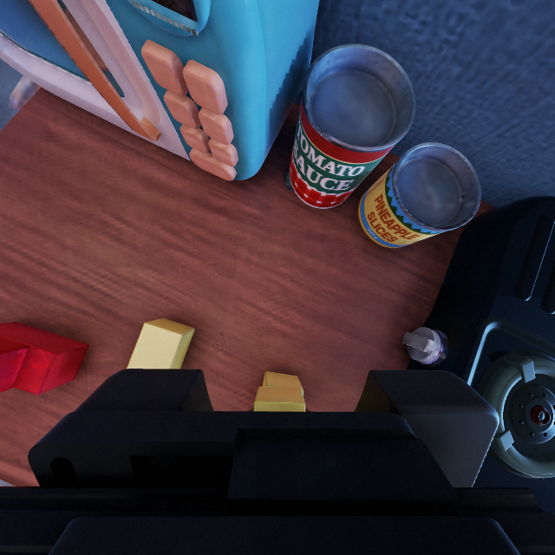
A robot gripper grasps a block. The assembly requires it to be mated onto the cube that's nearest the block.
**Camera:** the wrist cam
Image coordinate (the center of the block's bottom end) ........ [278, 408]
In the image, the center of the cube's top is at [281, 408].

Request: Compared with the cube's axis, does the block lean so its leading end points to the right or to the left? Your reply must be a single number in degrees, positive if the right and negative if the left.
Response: +3
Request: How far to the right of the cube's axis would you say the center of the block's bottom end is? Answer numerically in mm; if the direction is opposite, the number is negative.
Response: -2.1
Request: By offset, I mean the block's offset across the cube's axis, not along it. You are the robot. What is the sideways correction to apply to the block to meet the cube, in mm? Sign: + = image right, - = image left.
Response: +2.1 mm
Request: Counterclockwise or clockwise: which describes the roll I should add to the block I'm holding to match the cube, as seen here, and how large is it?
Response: Clockwise, 8°.
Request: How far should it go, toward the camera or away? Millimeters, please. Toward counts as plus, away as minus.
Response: -3.1 mm
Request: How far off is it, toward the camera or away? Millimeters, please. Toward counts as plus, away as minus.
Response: +3.1 mm
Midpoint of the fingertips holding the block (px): [276, 414]
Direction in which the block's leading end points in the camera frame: [0.00, 0.19, 0.98]
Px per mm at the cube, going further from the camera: 1.4
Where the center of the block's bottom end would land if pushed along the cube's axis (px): [278, 404]
